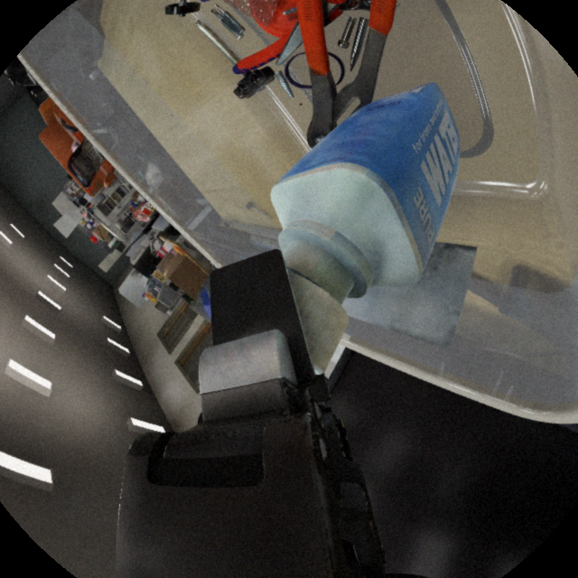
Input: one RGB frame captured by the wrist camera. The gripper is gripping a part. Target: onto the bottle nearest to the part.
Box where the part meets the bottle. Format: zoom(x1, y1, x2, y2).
zoom(220, 220, 370, 370)
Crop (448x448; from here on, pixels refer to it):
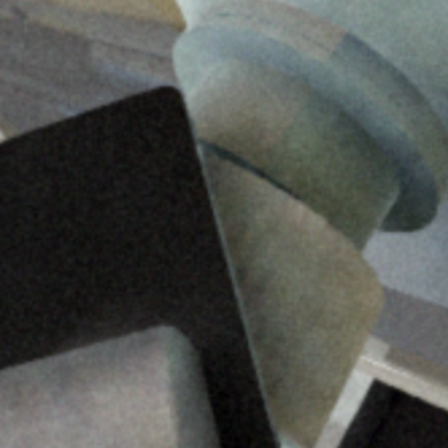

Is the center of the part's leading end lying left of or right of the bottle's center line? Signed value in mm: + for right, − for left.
-0.4

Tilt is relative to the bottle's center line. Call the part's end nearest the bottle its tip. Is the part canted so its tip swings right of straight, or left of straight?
Left

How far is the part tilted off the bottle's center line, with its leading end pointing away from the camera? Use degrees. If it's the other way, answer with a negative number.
4
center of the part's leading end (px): (227, 233)
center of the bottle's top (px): (249, 209)
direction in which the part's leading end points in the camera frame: [0.47, -0.82, 0.33]
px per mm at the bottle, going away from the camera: 2.4
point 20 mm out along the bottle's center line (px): (150, 348)
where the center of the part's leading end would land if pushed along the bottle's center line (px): (244, 210)
